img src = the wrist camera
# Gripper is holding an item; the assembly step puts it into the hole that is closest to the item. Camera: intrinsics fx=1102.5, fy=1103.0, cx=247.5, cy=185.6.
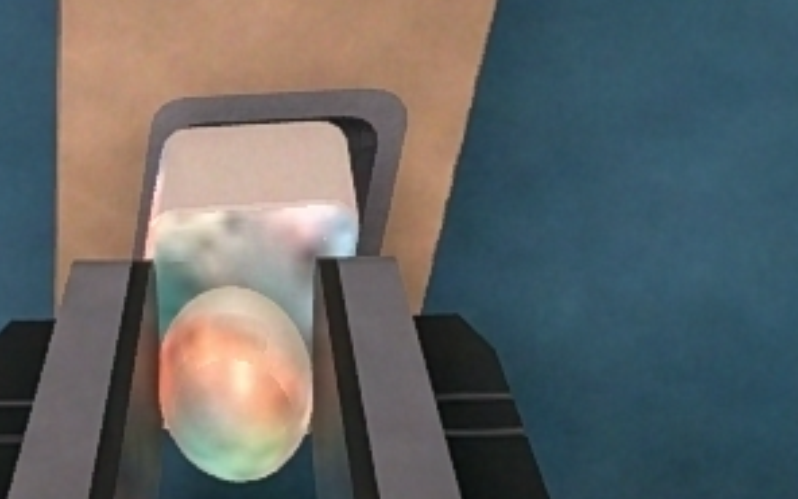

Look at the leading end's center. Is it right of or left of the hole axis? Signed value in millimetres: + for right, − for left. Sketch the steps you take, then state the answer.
Leading end at (238, 225), hole at (257, 227)
Gap along the axis ≈ 3.5 mm
Pushed straight in, it lands at (239, 207)
Its miss has a component of 18.0 px left
Scale that way ≈ 8.55 px/mm
Offset = 18.0 / 8.55 = 2.1 mm
Answer: -2.1
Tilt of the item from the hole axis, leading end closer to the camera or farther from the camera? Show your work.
Leading end at (238, 225)
30 mm back along its center line: (233, 396)
If it were straight, that would be at (234, 415)
The difference has a component of 18.5 px closer to the camera
At about 8.09 px/mm, that's 18.5 / 8.09 = 2.3 mm
Its tail end leans asin(2.3 / 30) = 4° that way, so its leading end points farther from the camera
Answer: Farther
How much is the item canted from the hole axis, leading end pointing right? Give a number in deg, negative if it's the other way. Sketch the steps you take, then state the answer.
Leading end at (238, 225)
30 mm back along its center line: (233, 396)
If it were straight, that would be at (234, 415)
The difference has a component of 1.4 px left
At about 11.09 px/mm, that's 1.4 / 11.09 = 0.1 mm
Its tail end leans asin(0.1 / 30) = 0° that way
Answer: 0
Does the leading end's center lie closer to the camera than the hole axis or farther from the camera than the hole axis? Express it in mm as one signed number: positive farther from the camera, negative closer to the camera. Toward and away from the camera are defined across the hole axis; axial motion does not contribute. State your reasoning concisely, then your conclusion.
Leading end at (238, 225), hole at (257, 227)
Gap along the axis ≈ 3.5 mm
Pushed straight in, it lands at (239, 207)
Its miss has a component of 20.1 px closer to the camera
Scale that way ≈ 7.04 px/mm
Offset = 20.1 / 7.04 = 2.9 mm
Answer: -2.9
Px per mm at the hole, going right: 8.5
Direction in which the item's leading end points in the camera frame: [0.01, -0.48, 0.88]
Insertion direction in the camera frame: [0.01, -0.55, 0.84]
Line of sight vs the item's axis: 31°
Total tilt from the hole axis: 4°
